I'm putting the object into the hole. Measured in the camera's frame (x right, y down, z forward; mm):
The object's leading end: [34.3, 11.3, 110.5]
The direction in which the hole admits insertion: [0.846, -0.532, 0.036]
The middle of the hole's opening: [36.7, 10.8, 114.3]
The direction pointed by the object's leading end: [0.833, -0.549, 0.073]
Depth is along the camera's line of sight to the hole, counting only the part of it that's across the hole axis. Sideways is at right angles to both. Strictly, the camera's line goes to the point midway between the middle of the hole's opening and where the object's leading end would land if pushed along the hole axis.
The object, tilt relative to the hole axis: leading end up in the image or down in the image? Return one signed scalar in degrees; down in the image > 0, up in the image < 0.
-2
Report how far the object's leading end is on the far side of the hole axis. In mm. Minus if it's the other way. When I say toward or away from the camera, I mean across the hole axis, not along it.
-3.8
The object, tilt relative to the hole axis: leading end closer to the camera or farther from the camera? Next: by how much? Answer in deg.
Farther, 2°
